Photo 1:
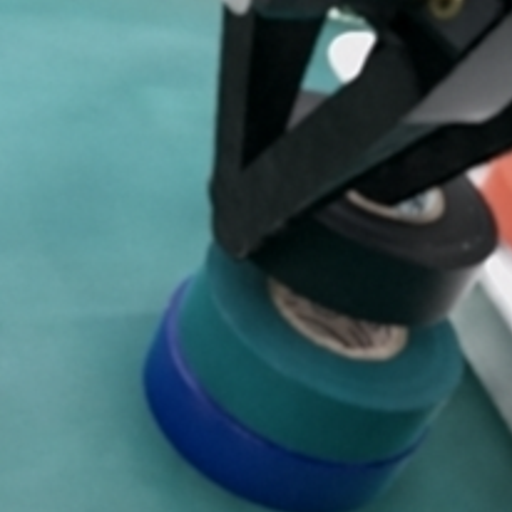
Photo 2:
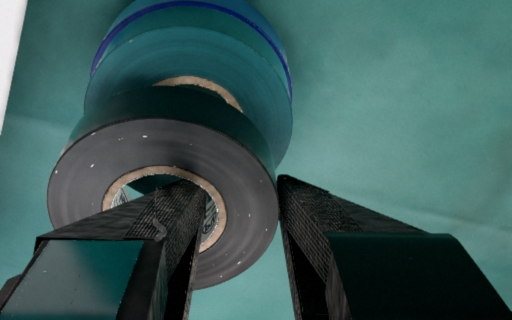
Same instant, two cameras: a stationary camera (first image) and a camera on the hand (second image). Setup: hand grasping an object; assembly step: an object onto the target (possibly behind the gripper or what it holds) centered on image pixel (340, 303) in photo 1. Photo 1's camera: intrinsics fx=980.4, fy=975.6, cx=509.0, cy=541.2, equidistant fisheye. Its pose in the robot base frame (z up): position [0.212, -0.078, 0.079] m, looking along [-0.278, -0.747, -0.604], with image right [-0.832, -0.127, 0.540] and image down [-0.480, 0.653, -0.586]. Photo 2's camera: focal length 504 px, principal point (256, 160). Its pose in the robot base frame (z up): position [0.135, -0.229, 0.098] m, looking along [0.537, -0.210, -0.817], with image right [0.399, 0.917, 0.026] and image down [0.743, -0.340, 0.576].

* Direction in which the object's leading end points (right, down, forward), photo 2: [-0.04, -0.57, 0.82]
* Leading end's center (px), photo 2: (171, 179)

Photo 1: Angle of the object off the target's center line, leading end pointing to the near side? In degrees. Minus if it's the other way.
-1

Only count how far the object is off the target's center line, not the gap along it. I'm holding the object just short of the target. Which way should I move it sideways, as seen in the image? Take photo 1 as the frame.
Right.
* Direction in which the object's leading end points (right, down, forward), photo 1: [-0.54, 0.58, 0.62]
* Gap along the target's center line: 11.2 mm
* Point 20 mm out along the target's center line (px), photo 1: (379, 241)
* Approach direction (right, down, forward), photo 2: [-0.03, -0.58, 0.82]
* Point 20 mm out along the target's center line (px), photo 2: (184, 161)
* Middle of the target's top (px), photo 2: (189, 126)

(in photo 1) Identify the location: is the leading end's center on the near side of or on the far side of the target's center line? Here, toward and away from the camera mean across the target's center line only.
Far side

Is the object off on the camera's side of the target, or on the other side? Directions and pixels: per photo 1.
the other side
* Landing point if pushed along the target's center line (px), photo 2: (174, 159)

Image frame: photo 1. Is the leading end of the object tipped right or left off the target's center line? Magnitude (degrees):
0°

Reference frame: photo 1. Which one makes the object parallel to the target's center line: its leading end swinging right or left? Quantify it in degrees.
0°
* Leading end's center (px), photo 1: (338, 229)
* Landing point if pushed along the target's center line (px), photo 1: (318, 263)

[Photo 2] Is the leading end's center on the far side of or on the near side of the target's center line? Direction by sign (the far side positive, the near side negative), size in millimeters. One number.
14.5

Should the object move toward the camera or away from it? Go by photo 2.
toward
